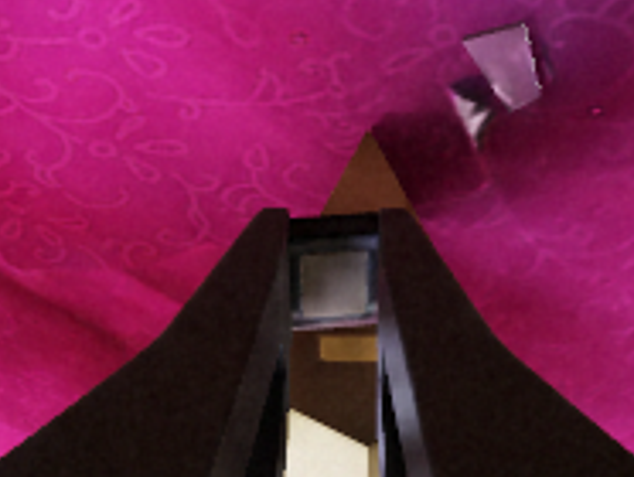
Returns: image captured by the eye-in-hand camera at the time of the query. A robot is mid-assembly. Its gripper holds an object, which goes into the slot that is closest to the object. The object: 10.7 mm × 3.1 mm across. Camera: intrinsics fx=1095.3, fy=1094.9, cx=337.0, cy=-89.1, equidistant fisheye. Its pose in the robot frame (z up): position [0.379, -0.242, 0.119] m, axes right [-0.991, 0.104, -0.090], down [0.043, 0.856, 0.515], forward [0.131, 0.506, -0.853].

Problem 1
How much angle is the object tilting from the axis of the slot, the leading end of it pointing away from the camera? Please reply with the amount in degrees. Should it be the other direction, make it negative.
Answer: -1

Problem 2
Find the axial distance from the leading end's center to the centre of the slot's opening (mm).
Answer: 8.9 mm

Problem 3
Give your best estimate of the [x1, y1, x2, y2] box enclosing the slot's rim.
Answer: [320, 336, 415, 361]

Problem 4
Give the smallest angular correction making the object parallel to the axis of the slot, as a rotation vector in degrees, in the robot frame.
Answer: [-1, 0, 0]

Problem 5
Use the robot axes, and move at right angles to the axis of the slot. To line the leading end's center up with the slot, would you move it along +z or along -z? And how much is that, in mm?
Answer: -z, 2.5 mm

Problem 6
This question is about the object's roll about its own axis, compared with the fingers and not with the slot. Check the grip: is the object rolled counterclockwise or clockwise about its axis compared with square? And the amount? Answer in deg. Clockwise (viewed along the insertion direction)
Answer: counterclockwise, 7 degrees

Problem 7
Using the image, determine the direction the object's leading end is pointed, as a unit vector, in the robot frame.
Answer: [0.10, 1.00, 0.01]

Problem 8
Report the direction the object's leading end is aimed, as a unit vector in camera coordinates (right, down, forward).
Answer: [0.01, 0.86, 0.50]

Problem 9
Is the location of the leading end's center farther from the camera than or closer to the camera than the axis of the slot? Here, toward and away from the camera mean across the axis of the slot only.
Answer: closer

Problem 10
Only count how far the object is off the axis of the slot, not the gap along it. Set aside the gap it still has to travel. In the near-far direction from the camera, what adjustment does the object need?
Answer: Move it farther from the camera.

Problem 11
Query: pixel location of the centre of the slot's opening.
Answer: (368, 348)

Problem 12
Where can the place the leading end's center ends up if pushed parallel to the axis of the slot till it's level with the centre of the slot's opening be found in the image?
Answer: (334, 363)

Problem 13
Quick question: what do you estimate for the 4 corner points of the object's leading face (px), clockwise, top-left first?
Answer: (285, 312), (378, 305), (382, 324), (287, 332)

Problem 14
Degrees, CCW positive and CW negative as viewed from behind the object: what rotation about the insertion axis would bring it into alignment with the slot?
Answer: -7°

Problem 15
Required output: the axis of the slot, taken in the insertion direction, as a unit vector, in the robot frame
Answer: [0.09, 1.00, 0.00]

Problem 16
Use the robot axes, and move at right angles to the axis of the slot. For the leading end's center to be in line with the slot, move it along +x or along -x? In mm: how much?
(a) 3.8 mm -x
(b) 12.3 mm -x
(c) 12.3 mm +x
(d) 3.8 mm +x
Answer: a

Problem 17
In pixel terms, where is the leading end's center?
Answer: (333, 319)

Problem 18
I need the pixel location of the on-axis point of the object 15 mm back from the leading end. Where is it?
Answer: (332, 230)

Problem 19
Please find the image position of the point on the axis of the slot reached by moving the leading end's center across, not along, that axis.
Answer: (368, 304)

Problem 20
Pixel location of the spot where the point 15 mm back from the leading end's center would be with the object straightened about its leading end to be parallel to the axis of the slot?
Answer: (331, 231)
